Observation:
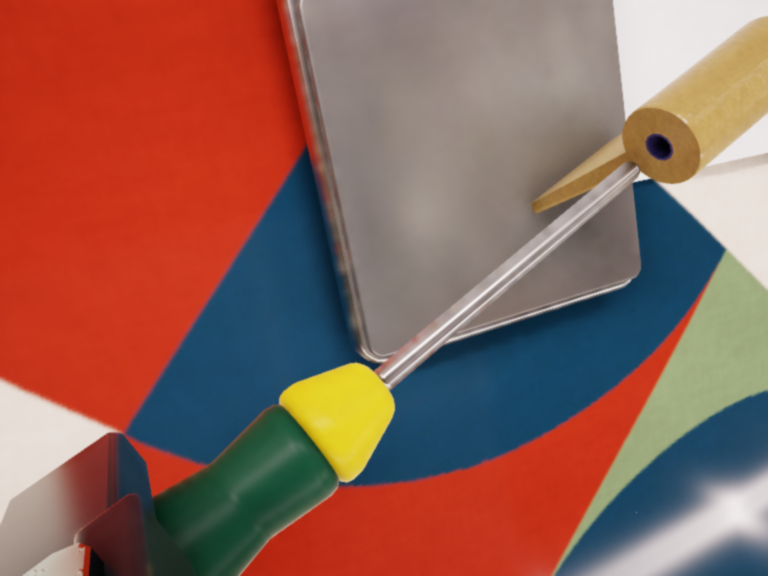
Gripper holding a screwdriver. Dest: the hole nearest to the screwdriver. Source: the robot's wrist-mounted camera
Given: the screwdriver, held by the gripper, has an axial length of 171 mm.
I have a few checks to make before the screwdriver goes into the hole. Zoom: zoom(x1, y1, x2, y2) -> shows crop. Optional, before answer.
zoom(520, 110, 680, 270)
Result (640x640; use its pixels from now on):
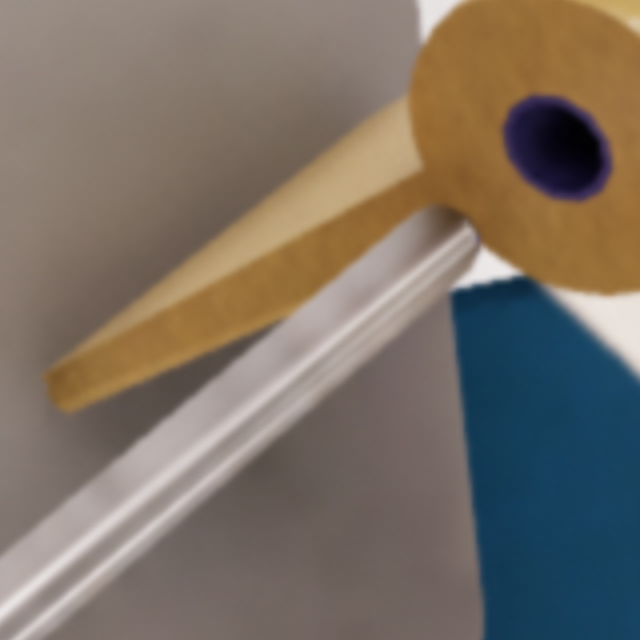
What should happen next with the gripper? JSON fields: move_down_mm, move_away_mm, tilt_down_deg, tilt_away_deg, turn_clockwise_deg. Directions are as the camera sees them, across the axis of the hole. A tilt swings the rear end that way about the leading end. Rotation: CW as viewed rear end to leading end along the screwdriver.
{"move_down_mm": 0.0, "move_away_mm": -7.3, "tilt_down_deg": -1, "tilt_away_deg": 6, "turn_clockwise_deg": 0}
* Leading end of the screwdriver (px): (452, 233)
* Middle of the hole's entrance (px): (556, 148)
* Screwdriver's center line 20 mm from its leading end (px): (224, 425)
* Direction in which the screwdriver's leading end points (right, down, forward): [0.75, -0.57, 0.34]
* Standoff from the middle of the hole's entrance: 2.1 mm
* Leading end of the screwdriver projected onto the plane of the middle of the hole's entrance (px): (477, 212)
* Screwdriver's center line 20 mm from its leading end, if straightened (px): (201, 437)
